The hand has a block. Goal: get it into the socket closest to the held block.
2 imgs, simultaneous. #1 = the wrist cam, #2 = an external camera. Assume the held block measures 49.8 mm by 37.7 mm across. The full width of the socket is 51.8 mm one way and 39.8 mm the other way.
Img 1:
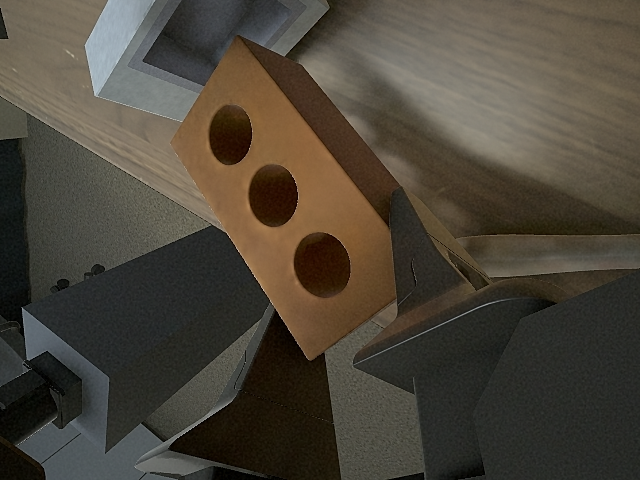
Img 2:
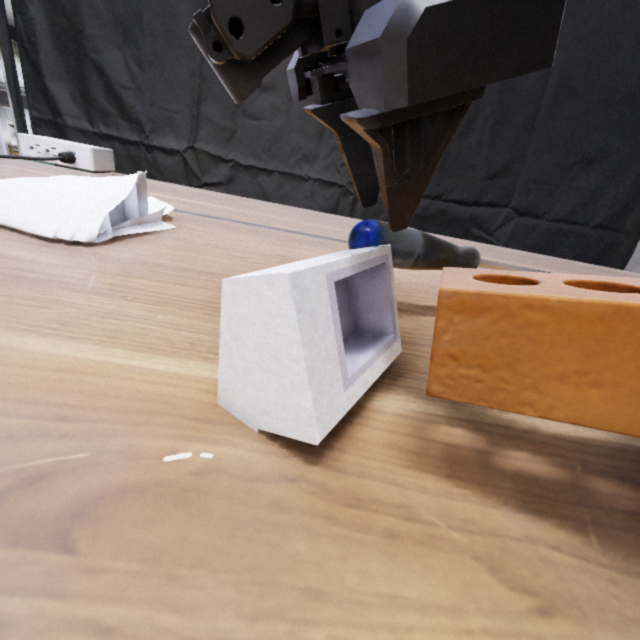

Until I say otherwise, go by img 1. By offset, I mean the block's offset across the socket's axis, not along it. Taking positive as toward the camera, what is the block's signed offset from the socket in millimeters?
-4.8 mm

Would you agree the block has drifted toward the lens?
No

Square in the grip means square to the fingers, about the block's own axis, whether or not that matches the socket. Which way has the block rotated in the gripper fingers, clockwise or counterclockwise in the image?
Clockwise

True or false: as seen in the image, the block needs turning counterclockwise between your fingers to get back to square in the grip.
True

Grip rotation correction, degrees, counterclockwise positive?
+5°

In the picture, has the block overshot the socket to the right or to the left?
It has overshot to the left.

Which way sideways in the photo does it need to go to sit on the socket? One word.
right

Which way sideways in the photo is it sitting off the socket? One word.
left

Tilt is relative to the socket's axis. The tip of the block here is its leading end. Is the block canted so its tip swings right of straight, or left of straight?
Left

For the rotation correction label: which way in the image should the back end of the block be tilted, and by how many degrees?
Left, 15°

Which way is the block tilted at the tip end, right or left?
Left
